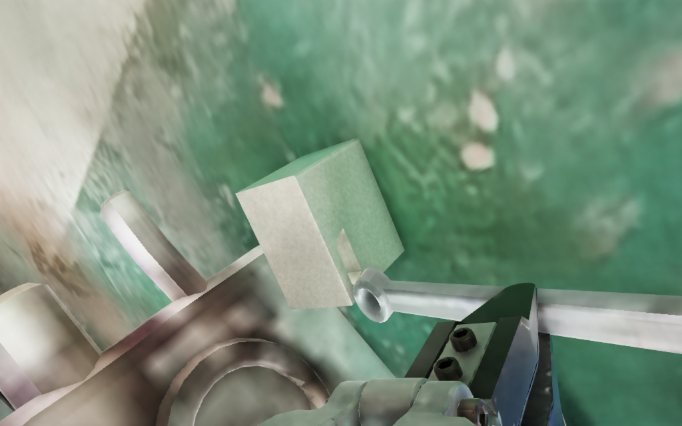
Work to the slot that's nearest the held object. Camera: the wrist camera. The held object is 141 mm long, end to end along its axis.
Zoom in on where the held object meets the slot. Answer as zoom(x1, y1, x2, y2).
zoom(260, 90, 540, 370)
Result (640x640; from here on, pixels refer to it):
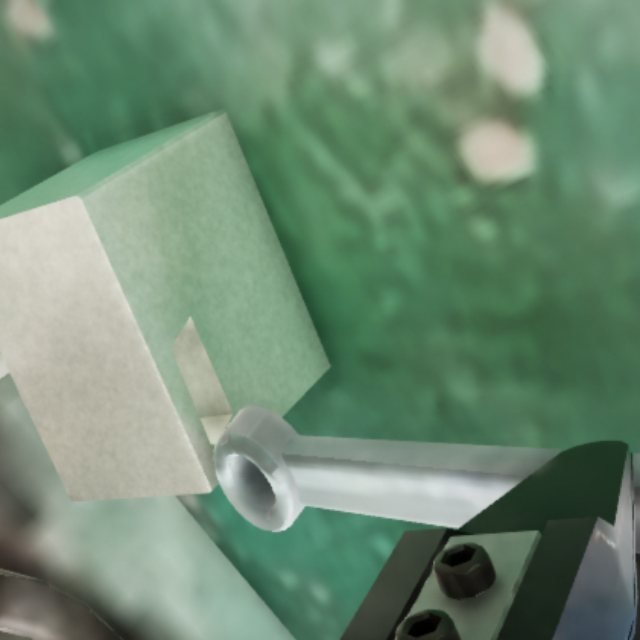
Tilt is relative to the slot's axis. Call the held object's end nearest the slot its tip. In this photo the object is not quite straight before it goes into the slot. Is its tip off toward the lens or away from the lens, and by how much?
Away from the lens, 12.7°
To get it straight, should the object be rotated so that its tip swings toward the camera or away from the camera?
Toward the camera
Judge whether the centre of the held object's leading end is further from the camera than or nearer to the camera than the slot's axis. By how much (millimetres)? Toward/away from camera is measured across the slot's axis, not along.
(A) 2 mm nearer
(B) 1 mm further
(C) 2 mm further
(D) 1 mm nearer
C
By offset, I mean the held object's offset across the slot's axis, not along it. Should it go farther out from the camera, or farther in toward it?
Farther in toward the camera, 2 mm.
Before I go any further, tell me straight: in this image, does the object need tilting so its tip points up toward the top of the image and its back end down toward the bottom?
No
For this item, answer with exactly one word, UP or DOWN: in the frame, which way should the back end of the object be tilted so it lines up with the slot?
UP
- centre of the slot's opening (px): [201, 381]
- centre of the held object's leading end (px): [227, 468]
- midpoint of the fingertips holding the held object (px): [620, 479]
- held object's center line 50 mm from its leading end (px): [454, 494]
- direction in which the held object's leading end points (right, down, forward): [-0.59, 0.06, 0.80]
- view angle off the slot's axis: 49.8°
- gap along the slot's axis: 2 mm
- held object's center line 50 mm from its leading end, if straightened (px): [495, 445]
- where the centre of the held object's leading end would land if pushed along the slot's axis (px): [218, 468]
